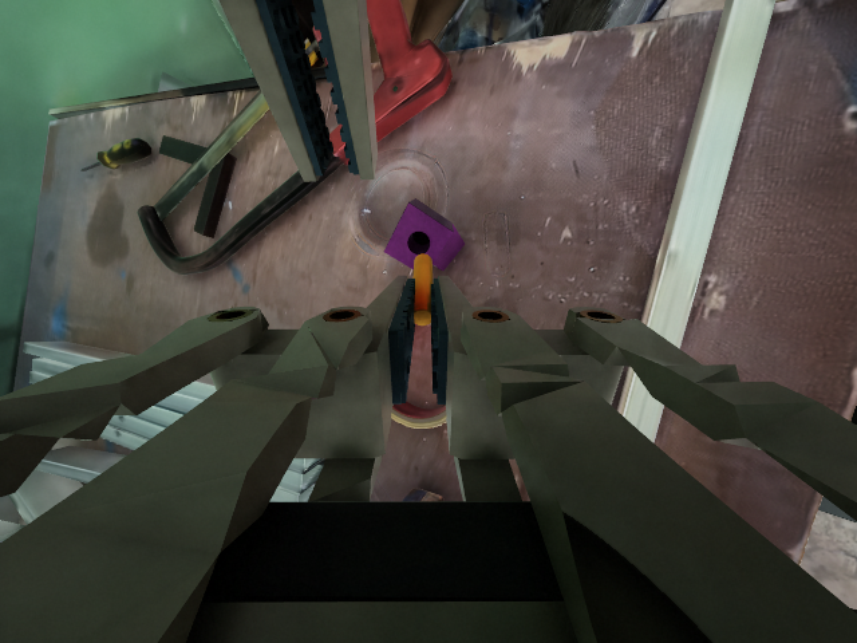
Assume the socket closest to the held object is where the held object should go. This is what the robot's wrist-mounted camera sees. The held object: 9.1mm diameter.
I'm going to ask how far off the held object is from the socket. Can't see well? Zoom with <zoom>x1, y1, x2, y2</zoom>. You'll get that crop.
<zoom>340, 200, 480, 340</zoom>
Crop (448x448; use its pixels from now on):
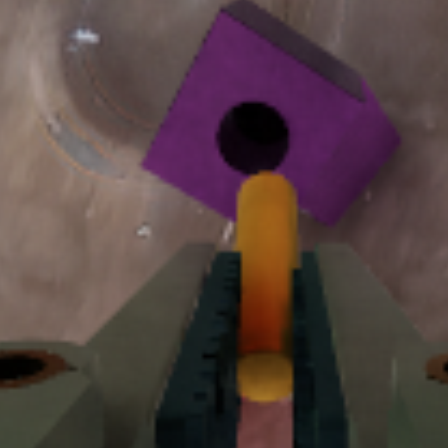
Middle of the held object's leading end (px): (267, 190)
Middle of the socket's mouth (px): (253, 139)
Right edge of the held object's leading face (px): (292, 189)
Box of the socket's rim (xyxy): [216, 101, 289, 175]
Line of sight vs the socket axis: 13°
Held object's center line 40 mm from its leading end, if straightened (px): (241, 282)

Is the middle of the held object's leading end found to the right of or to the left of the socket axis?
Right

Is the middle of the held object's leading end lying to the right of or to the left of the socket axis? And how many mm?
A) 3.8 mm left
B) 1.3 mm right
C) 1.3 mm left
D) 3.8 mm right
D

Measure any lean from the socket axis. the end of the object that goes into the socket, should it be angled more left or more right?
right

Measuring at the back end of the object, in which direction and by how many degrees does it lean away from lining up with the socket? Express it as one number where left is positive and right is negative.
-4°

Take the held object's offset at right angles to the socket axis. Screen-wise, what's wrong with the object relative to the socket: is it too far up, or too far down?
It's too far down on the screen.

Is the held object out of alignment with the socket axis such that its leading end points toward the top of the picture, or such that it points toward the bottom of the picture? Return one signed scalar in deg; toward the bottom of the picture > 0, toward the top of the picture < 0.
-15

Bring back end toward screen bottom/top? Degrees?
Toward screen top, 15°
